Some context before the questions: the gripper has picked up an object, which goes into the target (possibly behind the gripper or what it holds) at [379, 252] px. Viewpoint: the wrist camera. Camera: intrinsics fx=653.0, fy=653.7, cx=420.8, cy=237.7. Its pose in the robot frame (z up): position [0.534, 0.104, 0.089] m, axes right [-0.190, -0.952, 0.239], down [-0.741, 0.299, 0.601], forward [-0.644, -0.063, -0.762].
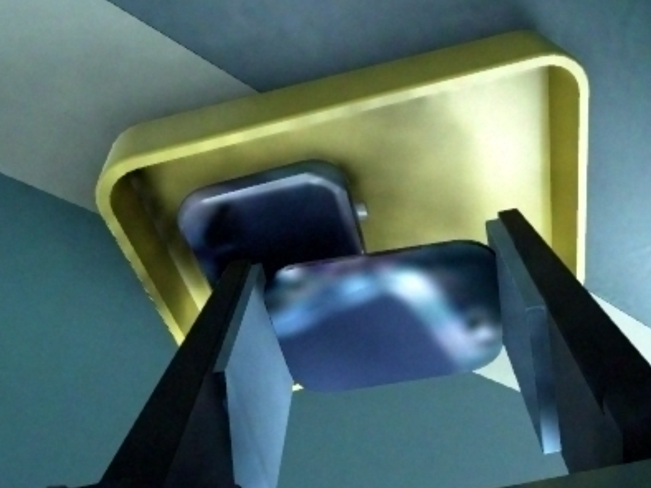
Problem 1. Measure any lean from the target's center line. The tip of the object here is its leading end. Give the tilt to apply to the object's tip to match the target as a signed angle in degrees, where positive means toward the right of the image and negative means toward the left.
-7.8°

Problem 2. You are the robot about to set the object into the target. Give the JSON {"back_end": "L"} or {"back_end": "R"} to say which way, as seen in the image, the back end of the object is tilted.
{"back_end": "L"}

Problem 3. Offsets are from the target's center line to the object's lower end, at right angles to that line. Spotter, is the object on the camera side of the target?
No

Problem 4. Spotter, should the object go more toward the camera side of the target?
Yes

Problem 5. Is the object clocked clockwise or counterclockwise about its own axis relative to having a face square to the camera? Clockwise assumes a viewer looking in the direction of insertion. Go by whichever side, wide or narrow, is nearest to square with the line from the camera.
counterclockwise

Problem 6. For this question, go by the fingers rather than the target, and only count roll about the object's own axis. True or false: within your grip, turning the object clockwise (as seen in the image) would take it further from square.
True

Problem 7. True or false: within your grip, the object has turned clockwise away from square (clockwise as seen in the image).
True

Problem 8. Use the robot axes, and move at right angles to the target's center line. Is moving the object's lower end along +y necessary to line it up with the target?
no

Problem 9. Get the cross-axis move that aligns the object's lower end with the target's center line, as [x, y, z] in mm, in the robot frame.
[8.9, -2.1, 0.0]

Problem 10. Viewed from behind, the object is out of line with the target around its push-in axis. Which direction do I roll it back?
Counterclockwise

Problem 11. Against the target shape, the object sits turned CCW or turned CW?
CW

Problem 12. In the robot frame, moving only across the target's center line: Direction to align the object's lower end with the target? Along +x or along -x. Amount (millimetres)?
8.9 mm +x

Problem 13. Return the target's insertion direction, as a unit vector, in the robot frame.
[0.00, 0.00, -1.00]

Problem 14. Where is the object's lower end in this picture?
(389, 317)

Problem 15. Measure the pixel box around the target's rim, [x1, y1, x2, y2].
[93, 54, 579, 406]

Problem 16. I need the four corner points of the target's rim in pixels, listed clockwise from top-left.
(93, 178), (579, 54), (576, 303), (223, 406)

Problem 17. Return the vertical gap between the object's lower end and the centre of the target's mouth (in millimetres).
10.5

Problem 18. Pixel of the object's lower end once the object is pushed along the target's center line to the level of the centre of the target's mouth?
(380, 284)
